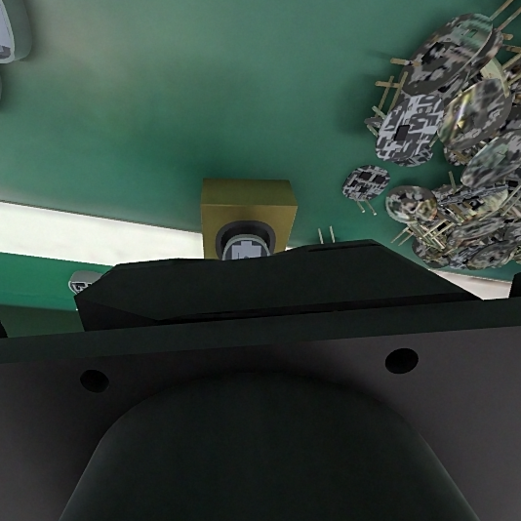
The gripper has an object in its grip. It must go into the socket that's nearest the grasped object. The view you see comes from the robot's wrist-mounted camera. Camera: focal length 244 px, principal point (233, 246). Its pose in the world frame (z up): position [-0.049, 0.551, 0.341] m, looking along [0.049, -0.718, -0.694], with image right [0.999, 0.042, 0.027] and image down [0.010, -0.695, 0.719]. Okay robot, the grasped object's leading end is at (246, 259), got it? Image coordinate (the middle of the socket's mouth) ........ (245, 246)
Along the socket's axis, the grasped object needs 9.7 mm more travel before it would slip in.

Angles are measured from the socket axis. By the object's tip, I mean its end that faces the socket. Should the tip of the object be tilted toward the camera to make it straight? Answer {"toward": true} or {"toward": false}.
{"toward": true}
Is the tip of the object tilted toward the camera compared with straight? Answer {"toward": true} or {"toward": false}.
{"toward": false}
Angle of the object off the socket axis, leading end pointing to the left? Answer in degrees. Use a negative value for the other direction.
-1
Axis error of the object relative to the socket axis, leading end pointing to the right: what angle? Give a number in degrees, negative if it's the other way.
1
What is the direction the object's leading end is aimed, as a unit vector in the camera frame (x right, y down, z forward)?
[0.04, -0.25, 0.97]
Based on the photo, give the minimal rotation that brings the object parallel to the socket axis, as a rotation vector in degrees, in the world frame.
[32, 5, 0]
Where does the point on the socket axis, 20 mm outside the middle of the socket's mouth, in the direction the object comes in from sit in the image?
(247, 273)
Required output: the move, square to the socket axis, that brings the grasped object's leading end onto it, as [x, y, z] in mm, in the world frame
[0.1, 0.4, 0.0]
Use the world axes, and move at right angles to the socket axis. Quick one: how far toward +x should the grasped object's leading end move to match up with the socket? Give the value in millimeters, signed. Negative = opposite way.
0
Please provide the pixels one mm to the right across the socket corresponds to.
1.7
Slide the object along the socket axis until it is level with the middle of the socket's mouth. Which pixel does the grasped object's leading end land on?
(245, 246)
